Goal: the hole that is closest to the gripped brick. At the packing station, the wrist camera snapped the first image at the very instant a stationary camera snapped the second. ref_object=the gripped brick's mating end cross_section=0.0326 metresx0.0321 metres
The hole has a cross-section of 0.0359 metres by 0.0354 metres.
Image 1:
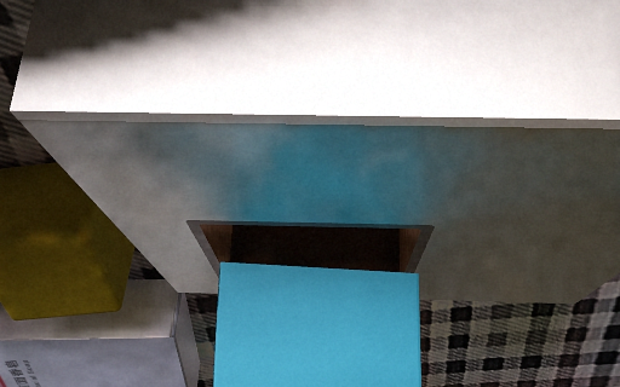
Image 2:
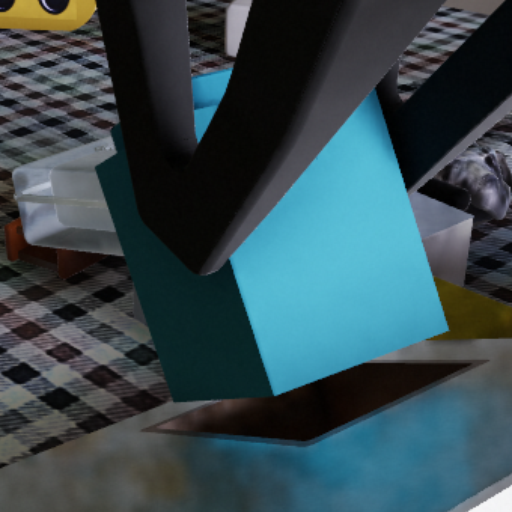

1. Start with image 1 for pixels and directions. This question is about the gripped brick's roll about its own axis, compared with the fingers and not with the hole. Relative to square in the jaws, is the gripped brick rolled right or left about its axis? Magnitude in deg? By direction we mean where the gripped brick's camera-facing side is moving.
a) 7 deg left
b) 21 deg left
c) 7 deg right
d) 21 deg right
c
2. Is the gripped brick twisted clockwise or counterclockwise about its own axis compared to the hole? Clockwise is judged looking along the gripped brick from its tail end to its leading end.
Clockwise
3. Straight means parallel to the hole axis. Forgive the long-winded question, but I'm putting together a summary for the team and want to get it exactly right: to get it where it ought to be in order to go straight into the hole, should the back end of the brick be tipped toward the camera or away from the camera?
Toward
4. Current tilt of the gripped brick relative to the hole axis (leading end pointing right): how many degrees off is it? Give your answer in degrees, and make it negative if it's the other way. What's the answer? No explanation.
0
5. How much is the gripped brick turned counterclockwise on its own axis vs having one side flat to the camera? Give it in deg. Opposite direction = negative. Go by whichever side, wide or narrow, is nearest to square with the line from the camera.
-6
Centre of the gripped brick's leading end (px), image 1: [309, 280]
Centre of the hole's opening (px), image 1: [311, 258]
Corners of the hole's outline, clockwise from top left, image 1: [195, 223], [420, 228], [401, 285], [229, 280]
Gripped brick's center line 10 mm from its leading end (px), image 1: [307, 337]
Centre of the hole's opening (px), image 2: [311, 396]
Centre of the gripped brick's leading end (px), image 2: [306, 369]
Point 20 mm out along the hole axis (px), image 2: [282, 267]
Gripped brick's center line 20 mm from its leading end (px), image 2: [268, 241]
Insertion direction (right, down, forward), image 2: [0.22, 0.96, 0.16]
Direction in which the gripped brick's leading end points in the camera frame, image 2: [0.29, 0.95, 0.07]
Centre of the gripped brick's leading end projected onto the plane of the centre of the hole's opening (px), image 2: [312, 395]
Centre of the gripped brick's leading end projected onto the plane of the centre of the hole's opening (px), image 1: [310, 258]
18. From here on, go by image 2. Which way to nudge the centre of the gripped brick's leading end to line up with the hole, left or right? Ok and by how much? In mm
0 mm
